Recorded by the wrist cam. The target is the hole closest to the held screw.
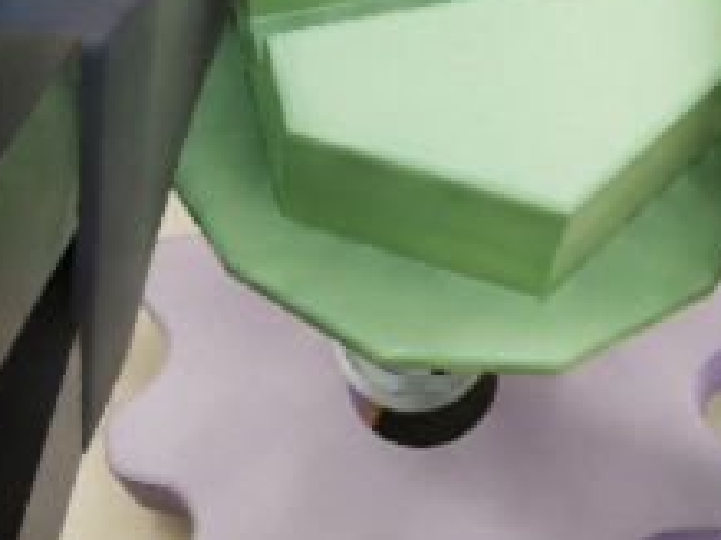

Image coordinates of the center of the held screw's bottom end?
[403, 343]

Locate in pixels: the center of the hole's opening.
[421, 373]

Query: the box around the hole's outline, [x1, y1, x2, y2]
[347, 303, 497, 446]

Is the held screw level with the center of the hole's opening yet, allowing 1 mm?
no

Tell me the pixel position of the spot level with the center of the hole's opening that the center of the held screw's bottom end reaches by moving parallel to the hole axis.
[416, 379]

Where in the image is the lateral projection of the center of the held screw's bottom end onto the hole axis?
[408, 337]

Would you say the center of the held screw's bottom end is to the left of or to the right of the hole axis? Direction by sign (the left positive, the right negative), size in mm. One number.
1

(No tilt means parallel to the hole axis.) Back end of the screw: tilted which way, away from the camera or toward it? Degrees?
Toward the camera, 6°

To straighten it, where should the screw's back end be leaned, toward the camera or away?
It should be leaned away from the camera.

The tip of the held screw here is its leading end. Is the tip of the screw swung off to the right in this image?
No.

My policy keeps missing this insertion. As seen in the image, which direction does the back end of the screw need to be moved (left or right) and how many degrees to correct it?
Left, 10 degrees

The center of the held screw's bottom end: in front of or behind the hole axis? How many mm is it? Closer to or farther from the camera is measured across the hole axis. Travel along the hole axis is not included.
0 mm

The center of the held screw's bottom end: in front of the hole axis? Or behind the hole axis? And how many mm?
0 mm

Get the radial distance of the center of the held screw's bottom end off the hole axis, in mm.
1 mm
